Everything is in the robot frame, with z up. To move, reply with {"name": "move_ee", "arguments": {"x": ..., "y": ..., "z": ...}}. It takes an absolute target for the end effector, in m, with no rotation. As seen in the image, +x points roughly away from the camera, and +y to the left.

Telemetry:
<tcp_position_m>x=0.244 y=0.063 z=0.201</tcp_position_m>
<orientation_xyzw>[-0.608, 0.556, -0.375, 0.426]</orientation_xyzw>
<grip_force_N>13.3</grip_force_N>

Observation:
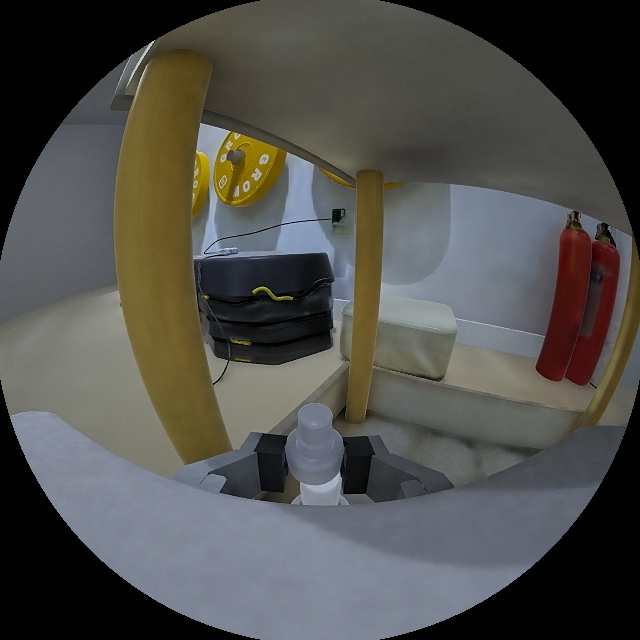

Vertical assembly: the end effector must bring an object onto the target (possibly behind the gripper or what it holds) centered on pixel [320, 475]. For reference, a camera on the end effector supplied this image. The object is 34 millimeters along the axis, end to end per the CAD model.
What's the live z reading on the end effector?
0.201

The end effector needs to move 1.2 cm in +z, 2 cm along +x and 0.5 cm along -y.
{"name": "move_ee", "arguments": {"x": 0.264, "y": 0.058, "z": 0.213}}
